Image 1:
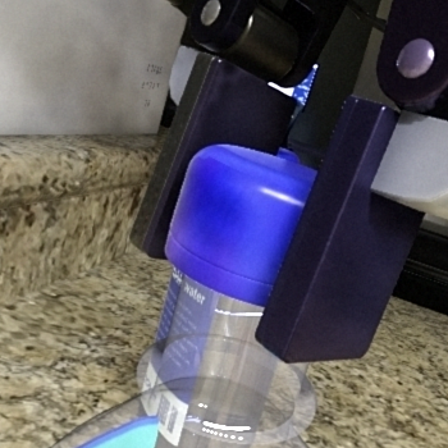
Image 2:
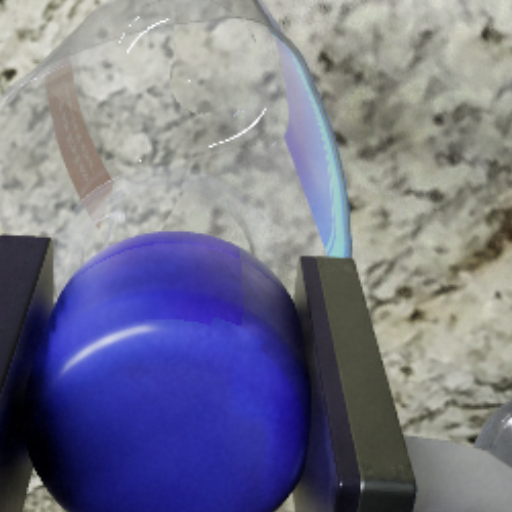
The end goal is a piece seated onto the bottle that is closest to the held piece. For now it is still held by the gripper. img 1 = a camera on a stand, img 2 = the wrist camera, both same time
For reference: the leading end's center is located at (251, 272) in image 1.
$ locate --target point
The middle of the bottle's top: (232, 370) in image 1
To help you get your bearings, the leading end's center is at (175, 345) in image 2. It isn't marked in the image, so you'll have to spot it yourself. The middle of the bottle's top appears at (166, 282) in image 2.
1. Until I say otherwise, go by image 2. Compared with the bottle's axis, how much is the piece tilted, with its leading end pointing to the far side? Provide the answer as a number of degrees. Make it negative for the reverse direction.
-2
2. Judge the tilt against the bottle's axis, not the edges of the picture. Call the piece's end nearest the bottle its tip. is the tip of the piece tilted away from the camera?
no
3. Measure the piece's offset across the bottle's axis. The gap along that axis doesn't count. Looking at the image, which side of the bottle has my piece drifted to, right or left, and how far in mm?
Right, 1.9 mm
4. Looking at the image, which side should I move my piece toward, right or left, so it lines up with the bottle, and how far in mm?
Left, 1.9 mm
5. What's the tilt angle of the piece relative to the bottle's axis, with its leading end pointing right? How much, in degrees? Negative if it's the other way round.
1
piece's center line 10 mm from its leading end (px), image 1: (268, 219)
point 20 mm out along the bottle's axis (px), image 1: (262, 267)
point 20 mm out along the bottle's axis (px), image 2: (159, 354)
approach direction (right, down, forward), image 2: [0.00, -0.29, 0.96]
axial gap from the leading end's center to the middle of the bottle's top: 18.3 mm
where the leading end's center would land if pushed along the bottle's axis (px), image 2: (179, 281)
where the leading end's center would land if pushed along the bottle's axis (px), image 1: (225, 364)
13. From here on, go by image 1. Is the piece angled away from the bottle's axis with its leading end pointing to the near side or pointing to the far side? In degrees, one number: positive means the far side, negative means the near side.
-1
